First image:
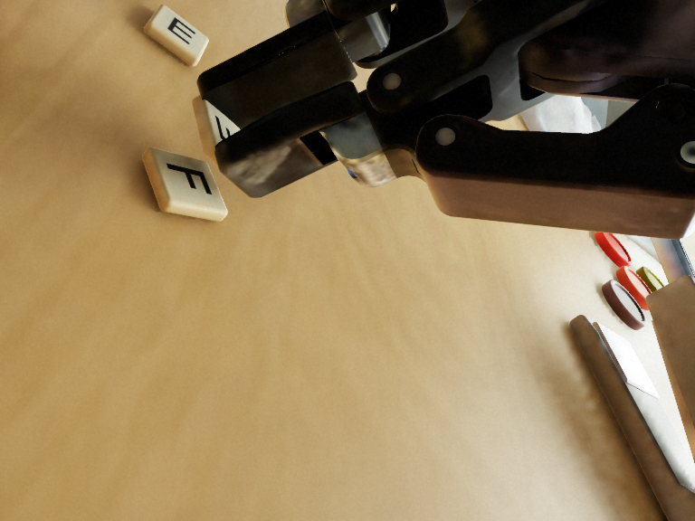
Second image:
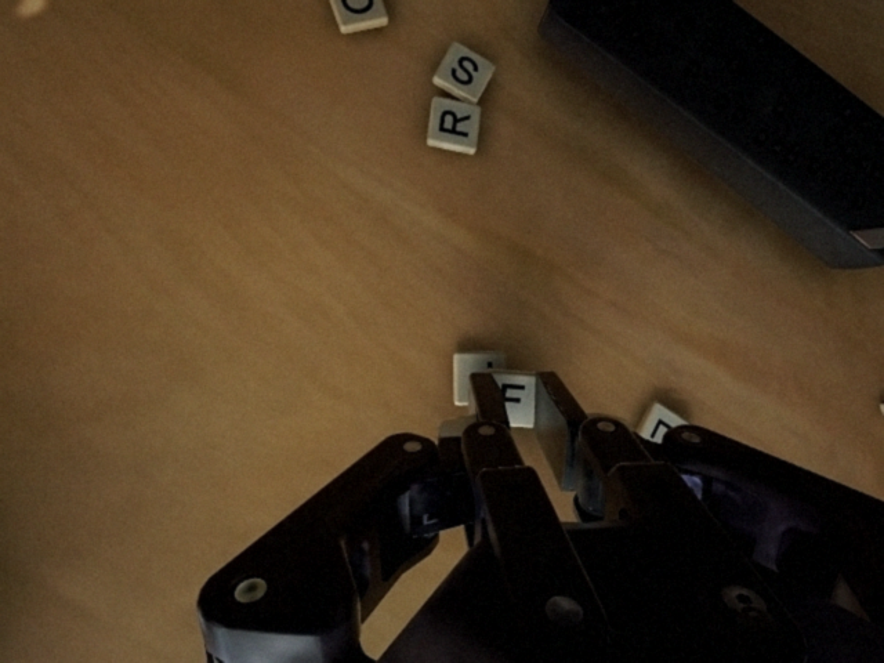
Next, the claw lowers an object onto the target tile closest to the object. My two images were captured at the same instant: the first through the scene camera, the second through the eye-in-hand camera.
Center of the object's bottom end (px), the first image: [216, 144]
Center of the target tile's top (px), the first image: [189, 179]
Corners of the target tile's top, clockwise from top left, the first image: [146, 143], [208, 160], [231, 214], [168, 201]
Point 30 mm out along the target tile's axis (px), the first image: [259, 94]
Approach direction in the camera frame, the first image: [-0.65, 0.60, 0.48]
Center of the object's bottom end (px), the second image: [509, 395]
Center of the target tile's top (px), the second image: [481, 377]
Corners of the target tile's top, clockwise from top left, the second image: [454, 350], [506, 350], [508, 404], [455, 405]
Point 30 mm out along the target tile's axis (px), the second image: [508, 373]
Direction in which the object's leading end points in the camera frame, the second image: [-0.06, -0.23, 0.97]
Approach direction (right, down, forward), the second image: [-0.19, 0.13, 0.97]
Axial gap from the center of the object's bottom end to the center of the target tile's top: 7.1 mm
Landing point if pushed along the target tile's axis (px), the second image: [502, 396]
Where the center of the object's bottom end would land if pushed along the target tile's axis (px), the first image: [201, 162]
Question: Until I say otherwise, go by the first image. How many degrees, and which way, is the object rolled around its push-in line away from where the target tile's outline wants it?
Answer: 5° clockwise.
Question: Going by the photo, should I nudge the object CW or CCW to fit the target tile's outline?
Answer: Nudge it 5° CCW.
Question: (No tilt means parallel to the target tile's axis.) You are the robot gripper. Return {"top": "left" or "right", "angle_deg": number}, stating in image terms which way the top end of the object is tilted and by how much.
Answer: {"top": "right", "angle_deg": 20}
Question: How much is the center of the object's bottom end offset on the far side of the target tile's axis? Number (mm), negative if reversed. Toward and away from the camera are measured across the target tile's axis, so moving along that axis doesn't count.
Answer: 10.0
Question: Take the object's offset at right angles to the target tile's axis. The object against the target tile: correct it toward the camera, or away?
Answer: toward the camera
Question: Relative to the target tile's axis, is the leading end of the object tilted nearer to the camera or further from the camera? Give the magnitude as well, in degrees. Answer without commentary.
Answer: 9° nearer
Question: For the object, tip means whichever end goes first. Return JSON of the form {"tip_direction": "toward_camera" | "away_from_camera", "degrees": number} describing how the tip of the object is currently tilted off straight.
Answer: {"tip_direction": "toward_camera", "degrees": 9}
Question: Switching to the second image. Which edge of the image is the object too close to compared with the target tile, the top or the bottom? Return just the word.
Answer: bottom
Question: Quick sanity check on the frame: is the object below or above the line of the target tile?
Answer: Below
